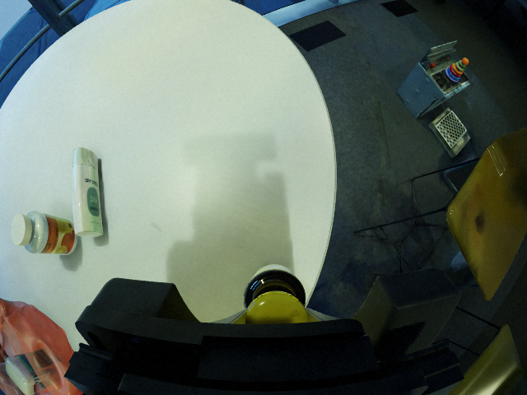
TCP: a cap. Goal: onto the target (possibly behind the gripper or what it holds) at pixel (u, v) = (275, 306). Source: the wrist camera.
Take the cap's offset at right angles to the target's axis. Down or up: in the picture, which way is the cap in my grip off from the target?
down
